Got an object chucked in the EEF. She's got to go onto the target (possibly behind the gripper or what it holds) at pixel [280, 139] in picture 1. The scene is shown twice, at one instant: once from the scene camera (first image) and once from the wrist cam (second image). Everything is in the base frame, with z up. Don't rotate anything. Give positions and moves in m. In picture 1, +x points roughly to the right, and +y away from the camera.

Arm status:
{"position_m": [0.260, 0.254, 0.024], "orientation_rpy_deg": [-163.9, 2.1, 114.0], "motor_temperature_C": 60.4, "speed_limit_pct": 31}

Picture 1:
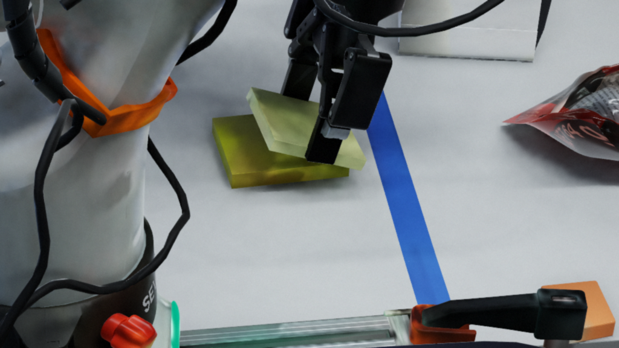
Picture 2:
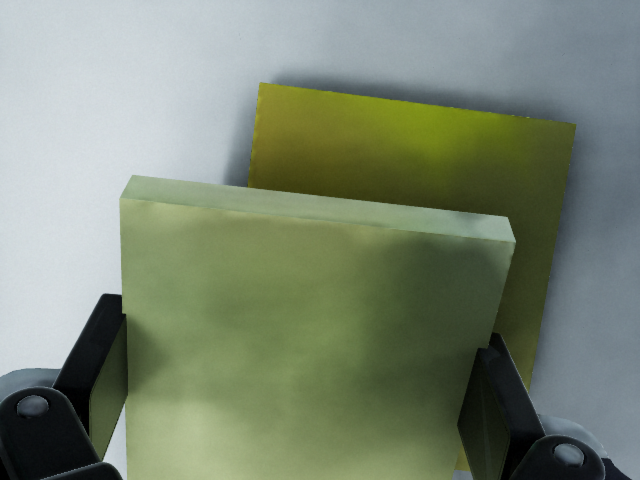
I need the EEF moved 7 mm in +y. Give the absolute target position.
[0.260, 0.261, 0.024]
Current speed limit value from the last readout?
31%
